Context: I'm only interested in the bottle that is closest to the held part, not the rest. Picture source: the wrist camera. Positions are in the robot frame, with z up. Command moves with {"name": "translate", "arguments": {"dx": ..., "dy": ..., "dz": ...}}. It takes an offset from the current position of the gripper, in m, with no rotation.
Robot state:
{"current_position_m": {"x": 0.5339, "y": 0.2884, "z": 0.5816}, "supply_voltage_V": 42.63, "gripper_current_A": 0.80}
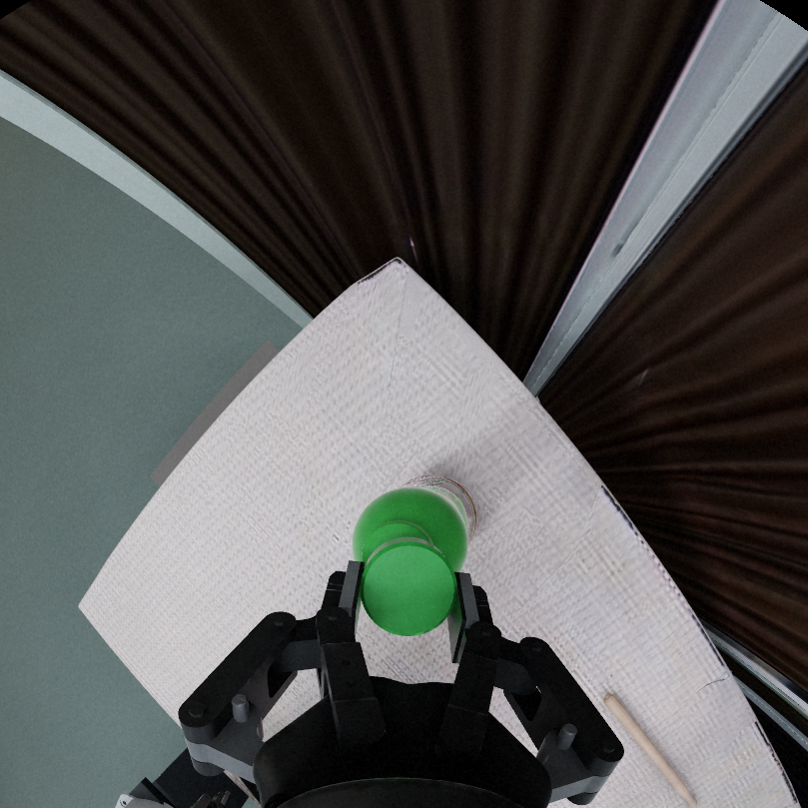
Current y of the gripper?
0.2884 m
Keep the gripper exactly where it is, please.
{"name": "translate", "arguments": {"dx": 0.0000, "dy": 0.0000, "dz": 0.0000}}
